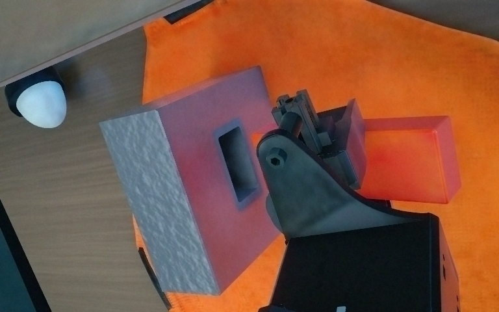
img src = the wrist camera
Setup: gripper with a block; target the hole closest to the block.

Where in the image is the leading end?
[267, 157]
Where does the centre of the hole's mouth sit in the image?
[239, 163]
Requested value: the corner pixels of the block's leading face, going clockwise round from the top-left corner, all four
[249, 134], [268, 122], [284, 178], [266, 191]
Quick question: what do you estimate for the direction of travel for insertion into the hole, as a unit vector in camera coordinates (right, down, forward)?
[-0.81, 0.10, 0.58]
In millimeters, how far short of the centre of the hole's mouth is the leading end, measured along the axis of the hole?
15.7 mm
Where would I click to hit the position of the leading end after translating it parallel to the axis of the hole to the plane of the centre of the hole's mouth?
[241, 160]
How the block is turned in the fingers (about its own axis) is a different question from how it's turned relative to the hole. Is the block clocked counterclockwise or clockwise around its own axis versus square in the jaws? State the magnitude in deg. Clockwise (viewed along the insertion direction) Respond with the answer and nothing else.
Clockwise, 13°
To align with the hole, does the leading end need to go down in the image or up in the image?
Down
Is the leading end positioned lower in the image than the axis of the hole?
No
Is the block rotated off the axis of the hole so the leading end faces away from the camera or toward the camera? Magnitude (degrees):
Away, 8°
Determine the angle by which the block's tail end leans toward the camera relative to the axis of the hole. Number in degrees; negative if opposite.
8
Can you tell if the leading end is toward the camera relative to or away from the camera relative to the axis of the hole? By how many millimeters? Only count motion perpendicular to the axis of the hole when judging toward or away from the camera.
Away, 2.0 mm
